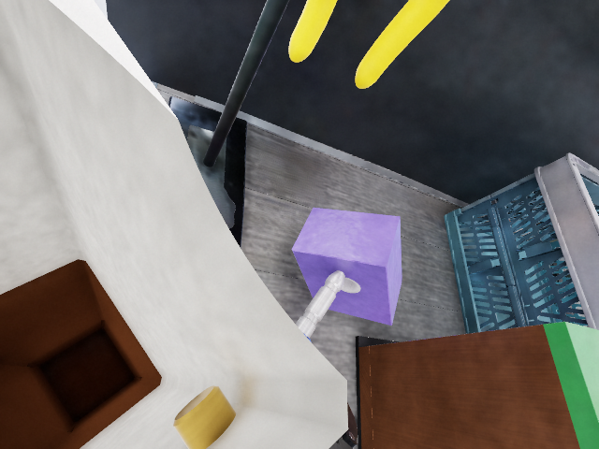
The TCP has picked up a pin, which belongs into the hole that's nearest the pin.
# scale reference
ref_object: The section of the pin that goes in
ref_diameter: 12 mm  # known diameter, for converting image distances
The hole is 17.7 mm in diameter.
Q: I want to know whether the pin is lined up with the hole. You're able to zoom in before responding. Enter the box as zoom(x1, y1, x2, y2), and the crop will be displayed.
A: zoom(290, 230, 400, 340)
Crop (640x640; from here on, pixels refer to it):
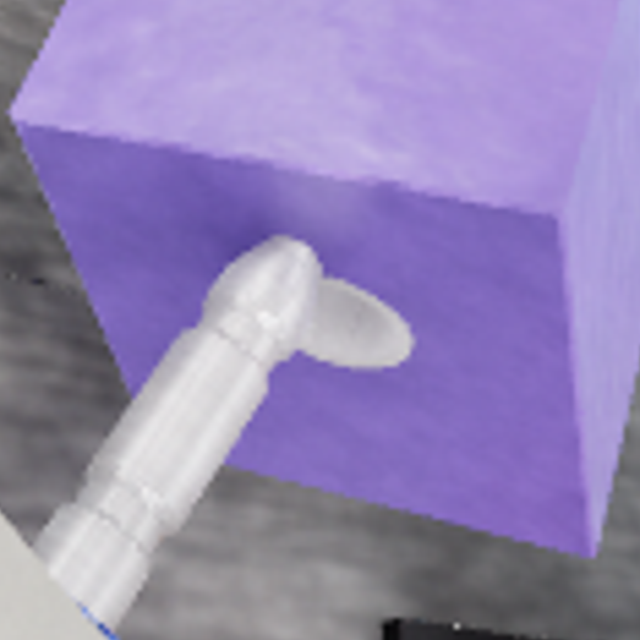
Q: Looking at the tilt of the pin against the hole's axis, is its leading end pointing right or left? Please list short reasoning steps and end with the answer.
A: Leading end at (295, 254)
50 mm back along its center line: (72, 588)
If it were straight, that would be at (155, 638)
The difference has a component of 94.8 px left
At about 9.44 px/mm, that's 94.8 / 9.44 = 10.0 mm
Its back end leans asin(10.0 / 50) = 12° that way, so its leading end points right
So: right
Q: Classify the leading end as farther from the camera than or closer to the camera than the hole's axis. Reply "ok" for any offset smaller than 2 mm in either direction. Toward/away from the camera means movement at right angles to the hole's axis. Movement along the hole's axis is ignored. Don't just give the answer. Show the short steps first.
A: Leading end at (295, 254), hole at (329, 321)
Gap along the axis ≈ 2.3 mm
Pushed straight in, it lands at (301, 239)
Its miss has a component of 66.2 px closer to the camera
Scale that way ≈ 3.88 px/mm
Offset = 66.2 / 3.88 = 17.1 mm
So: closer
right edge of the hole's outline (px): (395, 346)
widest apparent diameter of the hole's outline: 138 px
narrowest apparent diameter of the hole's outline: 64 px
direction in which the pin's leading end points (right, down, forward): [0.55, -0.63, 0.54]
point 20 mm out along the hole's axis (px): (283, 456)
